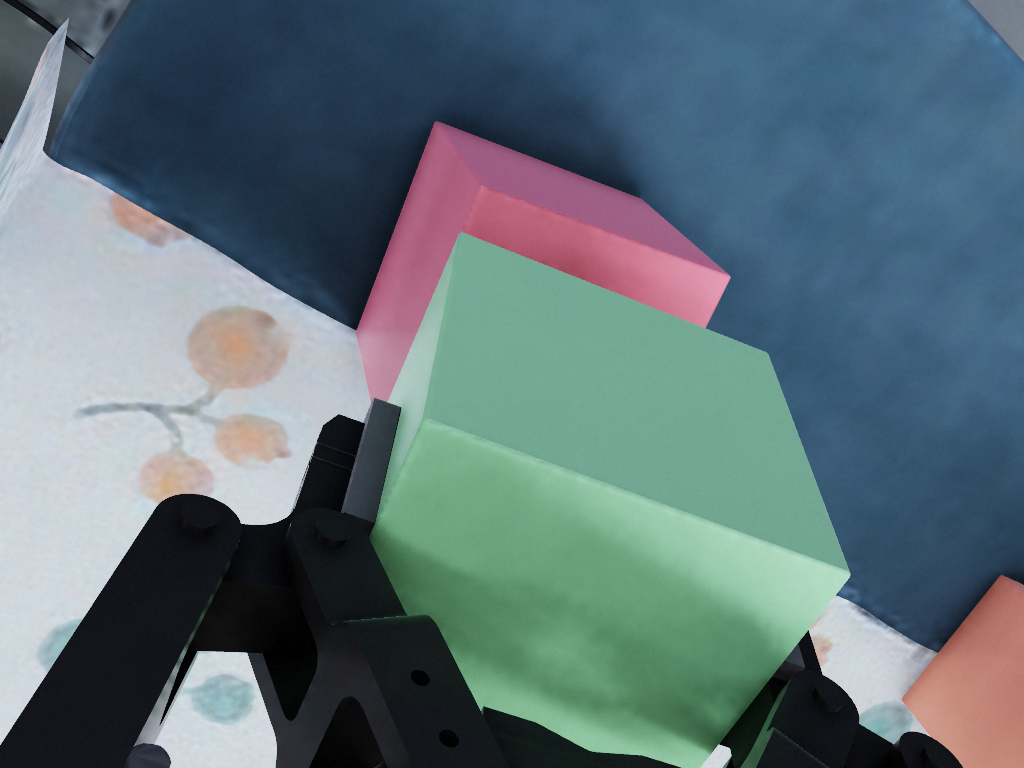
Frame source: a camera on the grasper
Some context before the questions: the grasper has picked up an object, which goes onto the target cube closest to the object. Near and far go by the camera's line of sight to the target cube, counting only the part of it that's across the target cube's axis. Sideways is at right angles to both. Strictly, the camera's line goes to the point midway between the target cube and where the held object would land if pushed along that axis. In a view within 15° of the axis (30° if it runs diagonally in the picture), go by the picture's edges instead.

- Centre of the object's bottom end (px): (549, 424)
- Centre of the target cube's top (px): (555, 359)
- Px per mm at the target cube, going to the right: 4.0
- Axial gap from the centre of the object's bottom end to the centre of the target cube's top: 35 mm
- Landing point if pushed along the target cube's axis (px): (515, 360)
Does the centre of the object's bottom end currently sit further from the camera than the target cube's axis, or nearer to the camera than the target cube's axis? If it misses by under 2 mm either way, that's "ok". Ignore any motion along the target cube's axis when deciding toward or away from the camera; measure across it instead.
Nearer
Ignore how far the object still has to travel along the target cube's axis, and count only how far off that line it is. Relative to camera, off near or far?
Near
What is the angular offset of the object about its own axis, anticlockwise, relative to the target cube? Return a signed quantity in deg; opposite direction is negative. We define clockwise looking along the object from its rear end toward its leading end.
0.6
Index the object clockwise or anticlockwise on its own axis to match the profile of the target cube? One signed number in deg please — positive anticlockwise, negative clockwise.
-0.6
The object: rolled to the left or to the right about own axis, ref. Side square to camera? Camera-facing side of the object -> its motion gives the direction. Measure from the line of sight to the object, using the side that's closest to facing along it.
Right
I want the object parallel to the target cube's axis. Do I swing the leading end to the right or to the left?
Left
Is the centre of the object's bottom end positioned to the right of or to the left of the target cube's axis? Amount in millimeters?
9 mm left
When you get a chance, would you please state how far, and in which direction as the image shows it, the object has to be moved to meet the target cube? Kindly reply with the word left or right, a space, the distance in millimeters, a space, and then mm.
right 9 mm
